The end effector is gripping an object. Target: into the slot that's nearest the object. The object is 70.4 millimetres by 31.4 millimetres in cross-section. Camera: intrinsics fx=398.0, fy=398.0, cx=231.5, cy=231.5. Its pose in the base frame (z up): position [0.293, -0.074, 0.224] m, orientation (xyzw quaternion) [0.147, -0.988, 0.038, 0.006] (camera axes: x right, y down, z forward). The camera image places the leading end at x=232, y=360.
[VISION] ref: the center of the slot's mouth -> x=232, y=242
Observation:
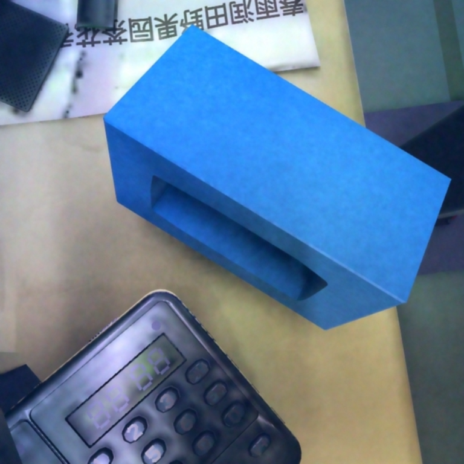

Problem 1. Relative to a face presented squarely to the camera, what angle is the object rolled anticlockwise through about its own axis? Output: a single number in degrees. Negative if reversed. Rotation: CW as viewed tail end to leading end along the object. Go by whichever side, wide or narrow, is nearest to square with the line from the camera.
-14

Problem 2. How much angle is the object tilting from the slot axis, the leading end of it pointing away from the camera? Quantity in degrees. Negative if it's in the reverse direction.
-10

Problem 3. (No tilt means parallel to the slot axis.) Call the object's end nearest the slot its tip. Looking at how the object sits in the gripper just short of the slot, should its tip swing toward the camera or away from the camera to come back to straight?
Its tip should swing 10° away from the camera.

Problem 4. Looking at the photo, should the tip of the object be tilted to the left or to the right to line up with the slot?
To the left.

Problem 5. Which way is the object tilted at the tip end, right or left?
Right

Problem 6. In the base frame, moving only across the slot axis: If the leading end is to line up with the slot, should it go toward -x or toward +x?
+x

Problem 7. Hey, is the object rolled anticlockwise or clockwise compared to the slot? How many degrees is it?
8° clockwise

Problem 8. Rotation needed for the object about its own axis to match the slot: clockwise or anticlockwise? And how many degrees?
8° anticlockwise

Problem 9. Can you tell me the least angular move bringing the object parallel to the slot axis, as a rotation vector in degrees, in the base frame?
[9, -8, 16]

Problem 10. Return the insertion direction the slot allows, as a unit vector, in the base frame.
[-0.24, -0.91, -0.34]

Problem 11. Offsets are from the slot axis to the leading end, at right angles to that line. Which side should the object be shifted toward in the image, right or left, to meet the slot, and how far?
Left, 21 mm

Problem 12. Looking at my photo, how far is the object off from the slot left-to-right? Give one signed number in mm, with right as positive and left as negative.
+21 mm

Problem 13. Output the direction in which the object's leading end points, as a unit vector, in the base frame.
[-0.53, -0.83, -0.15]

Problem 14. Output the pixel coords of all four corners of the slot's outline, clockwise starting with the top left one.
x=151, y=169, x=334, y=282, x=299, y=302, x=150, y=210

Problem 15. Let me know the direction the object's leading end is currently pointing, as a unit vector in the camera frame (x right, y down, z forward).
[0.75, -0.63, 0.22]

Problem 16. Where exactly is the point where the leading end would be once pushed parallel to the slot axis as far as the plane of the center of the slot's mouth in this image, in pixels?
x=280, y=270
